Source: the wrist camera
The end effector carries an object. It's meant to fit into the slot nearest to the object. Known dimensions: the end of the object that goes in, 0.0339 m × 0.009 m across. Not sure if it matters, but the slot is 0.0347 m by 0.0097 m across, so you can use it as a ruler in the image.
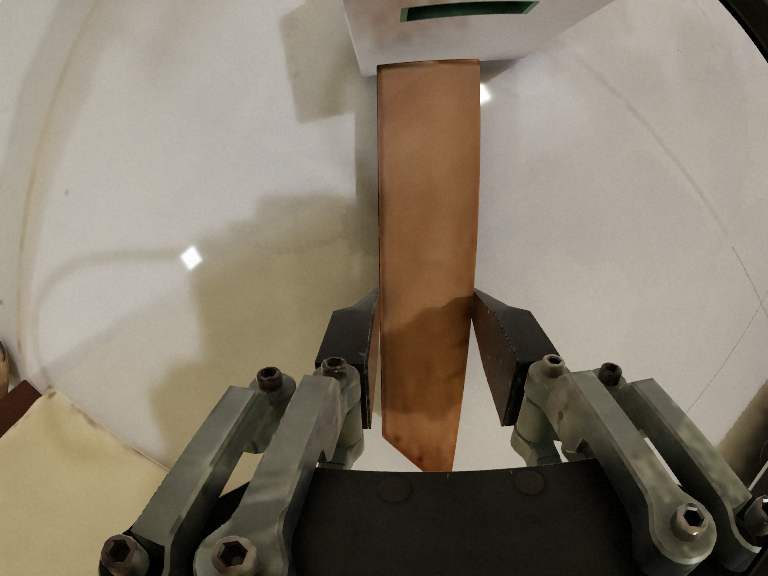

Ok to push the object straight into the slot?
No. Swing the object's rear end 10° right and 2° to the far side, pivoting on its leading end. Roll it 14° clockwise, as seen from its rear end. Shift the object 15.8 mm right and 23.5 mm to the near side. Then guide it straight in.

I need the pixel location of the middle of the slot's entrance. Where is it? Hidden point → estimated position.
(469,8)

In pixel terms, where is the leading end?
(428,62)

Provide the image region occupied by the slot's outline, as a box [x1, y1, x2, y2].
[406, 1, 533, 21]

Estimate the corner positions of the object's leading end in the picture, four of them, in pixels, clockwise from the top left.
(376,61), (479,58), (479,65), (383,67)

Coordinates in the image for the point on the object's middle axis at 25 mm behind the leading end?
(429,132)

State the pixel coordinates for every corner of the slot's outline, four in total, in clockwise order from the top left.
(408,8), (533,1), (521,13), (406,21)

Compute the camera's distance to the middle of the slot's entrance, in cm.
10.9 cm

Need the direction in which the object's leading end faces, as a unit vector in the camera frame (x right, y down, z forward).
[-0.01, -0.94, -0.34]

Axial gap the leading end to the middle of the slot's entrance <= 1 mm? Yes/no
no

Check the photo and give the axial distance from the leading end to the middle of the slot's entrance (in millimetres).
7.9

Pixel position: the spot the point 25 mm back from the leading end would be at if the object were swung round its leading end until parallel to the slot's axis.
(443,131)

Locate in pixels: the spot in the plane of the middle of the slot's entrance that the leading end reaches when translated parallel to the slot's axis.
(424,41)
